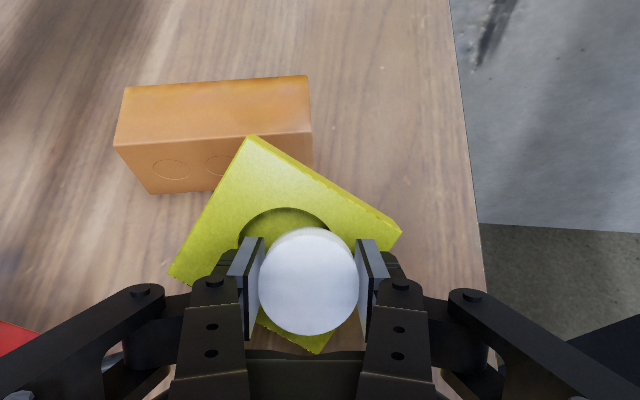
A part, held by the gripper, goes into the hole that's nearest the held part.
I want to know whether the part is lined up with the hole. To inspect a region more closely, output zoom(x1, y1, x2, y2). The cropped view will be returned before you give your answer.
zoom(140, 110, 430, 400)
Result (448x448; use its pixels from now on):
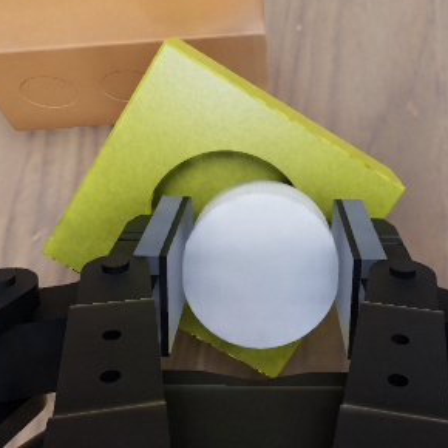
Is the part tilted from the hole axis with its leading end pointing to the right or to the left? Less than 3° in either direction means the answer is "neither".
neither
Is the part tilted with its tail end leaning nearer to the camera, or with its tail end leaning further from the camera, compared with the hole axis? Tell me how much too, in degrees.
5.9° nearer
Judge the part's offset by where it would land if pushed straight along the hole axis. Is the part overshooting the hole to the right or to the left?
right
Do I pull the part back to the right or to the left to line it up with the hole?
left
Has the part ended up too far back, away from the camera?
Yes
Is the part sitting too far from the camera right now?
Yes
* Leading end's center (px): (261, 250)
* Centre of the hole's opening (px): (225, 229)
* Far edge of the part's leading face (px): (256, 318)
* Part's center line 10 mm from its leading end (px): (261, 261)
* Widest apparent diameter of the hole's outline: 164 px
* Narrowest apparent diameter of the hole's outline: 154 px
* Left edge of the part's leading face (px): (189, 245)
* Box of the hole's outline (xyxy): [143, 150, 307, 305]
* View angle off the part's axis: 16.0°
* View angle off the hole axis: 20.4°
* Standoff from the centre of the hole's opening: 4.0 mm
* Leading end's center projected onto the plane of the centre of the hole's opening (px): (261, 244)
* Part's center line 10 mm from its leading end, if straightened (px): (261, 265)
